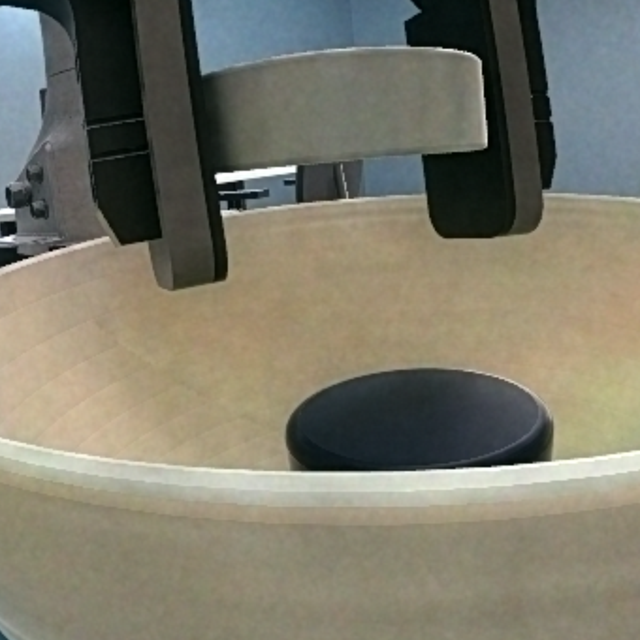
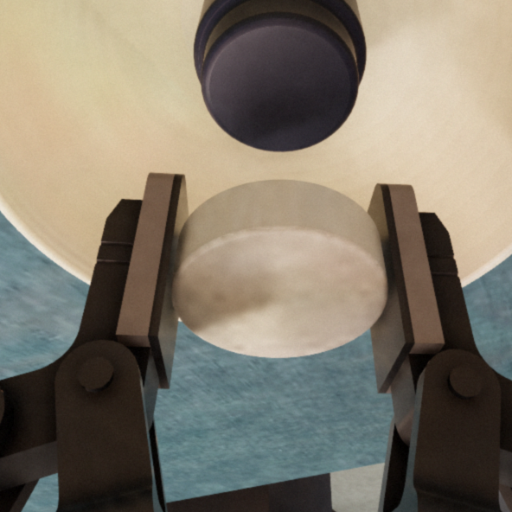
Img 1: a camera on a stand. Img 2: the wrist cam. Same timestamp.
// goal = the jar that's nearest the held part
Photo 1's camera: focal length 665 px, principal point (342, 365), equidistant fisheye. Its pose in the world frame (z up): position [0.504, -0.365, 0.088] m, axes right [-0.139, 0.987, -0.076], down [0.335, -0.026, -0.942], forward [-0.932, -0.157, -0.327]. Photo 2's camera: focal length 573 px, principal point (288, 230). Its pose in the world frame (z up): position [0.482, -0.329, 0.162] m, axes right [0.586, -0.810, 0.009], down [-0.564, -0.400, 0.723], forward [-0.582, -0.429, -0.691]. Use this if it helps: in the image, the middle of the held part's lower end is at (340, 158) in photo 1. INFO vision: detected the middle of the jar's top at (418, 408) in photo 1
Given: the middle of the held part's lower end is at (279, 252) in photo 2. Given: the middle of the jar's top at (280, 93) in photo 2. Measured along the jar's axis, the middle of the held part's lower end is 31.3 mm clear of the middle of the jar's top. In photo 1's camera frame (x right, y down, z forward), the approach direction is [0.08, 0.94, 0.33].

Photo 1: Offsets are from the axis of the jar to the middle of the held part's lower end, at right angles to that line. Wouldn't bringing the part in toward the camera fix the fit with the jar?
Yes

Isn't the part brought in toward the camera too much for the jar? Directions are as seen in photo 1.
No

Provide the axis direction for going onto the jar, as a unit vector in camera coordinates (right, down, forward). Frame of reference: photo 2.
[-0.01, -0.72, 0.69]

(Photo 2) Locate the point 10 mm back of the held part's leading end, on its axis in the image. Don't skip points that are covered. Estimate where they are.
(280, 292)

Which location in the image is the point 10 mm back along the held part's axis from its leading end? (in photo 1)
(333, 87)

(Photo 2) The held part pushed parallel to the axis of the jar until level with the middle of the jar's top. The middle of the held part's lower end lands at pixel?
(279, 153)

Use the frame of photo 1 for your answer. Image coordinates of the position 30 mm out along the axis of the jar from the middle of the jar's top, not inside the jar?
(406, 168)

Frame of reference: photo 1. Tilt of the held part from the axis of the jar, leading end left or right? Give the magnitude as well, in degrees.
right, 1 degree

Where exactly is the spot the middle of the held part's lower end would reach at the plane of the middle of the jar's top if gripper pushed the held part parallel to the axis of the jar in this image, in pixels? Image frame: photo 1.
(356, 373)
